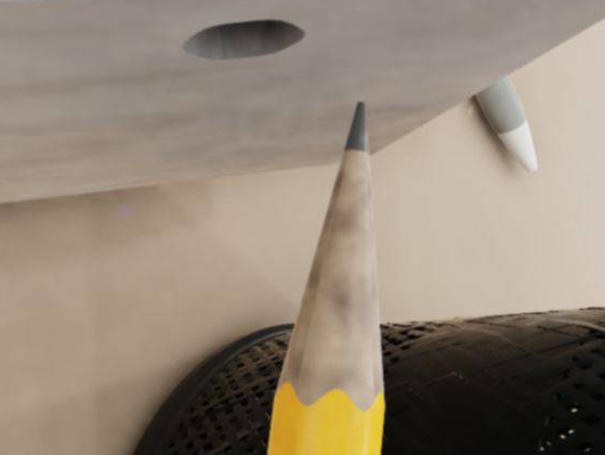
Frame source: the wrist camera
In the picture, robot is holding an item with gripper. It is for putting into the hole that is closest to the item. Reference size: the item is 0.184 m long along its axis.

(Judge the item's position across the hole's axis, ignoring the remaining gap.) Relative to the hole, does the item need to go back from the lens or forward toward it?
Forward toward the lens, 6.5 mm.
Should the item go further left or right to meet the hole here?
left
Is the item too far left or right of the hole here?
right
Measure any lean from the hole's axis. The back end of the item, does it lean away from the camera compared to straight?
No
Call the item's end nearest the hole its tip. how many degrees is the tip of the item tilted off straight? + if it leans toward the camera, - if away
-5°
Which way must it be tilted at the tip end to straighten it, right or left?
left
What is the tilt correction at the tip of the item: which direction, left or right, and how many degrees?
Left, 15°
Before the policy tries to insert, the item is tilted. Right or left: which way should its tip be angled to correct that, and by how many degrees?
Left, 15 degrees
